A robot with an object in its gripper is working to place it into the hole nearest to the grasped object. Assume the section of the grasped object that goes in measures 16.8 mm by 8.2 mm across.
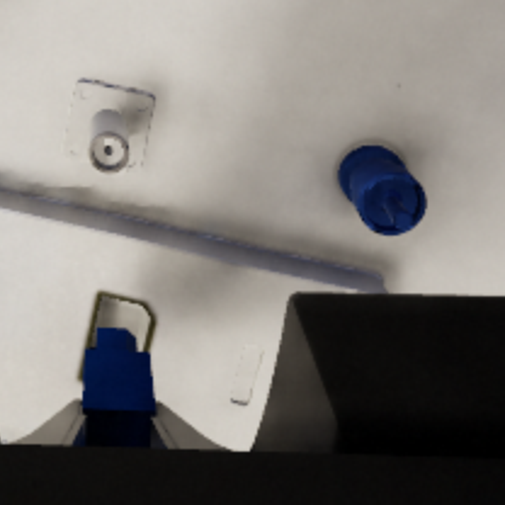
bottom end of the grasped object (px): [116, 366]
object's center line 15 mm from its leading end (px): [117, 420]
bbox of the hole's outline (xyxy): [85, 298, 150, 386]
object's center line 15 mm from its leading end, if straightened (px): [115, 419]
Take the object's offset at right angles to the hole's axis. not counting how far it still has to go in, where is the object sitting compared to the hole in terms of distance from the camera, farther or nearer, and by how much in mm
nearer, 5 mm
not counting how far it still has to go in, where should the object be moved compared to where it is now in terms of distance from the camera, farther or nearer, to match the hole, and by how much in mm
farther, 5 mm
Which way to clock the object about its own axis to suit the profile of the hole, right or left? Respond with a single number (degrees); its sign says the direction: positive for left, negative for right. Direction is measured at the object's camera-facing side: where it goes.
-11
